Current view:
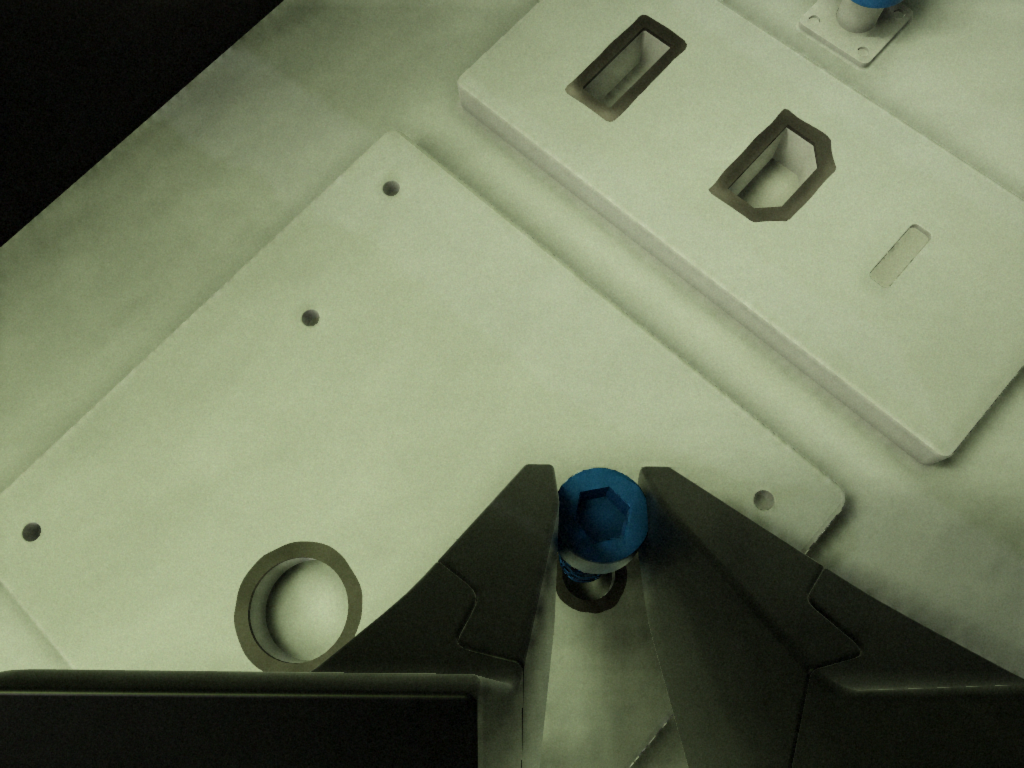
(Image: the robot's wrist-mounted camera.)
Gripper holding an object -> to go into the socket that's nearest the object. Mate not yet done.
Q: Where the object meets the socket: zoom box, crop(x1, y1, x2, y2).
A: crop(480, 480, 640, 640)
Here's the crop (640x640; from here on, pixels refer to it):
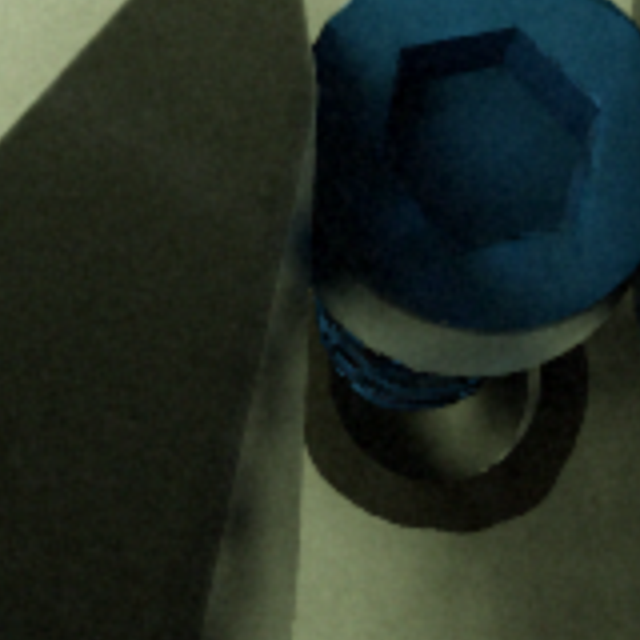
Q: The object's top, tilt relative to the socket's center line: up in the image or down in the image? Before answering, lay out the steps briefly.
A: Bottom at (413, 308)
20 mm back along its center line: (462, 193)
If it were straight, that would be at (427, 272)
The difference has a component of 79.1 px up in the image
At about 28.97 px/mm, that's 79.1 / 28.97 = 2.7 mm
Its top leans asin(2.7 / 20) = 8° that way, so its bottom points down in the image
Answer: Up
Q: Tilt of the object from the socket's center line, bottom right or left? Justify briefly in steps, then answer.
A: Bottom at (413, 308)
20 mm back along its center line: (462, 193)
If it were straight, that would be at (427, 272)
The difference has a component of 38.0 px right
At about 28.62 px/mm, that's 38.0 / 28.62 = 1.3 mm
Its top leans asin(1.3 / 20) = 4° that way, so its bottom points left
Answer: Left
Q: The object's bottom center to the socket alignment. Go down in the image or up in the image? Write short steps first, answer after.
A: Bottom at (413, 308), socket at (434, 372)
Gap along the axis ≈ 2.0 mm
Pushed straight in, it lands at (412, 311)
Its miss has a component of 60.1 px up in the image
Scale that way ≈ 24.64 px/mm
Offset = 60.1 / 24.64 = 2.4 mm
Answer: Down
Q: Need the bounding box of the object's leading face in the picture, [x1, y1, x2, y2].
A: [313, 209, 513, 411]
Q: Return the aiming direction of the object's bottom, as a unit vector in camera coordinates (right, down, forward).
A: [0.00, 0.41, 0.91]
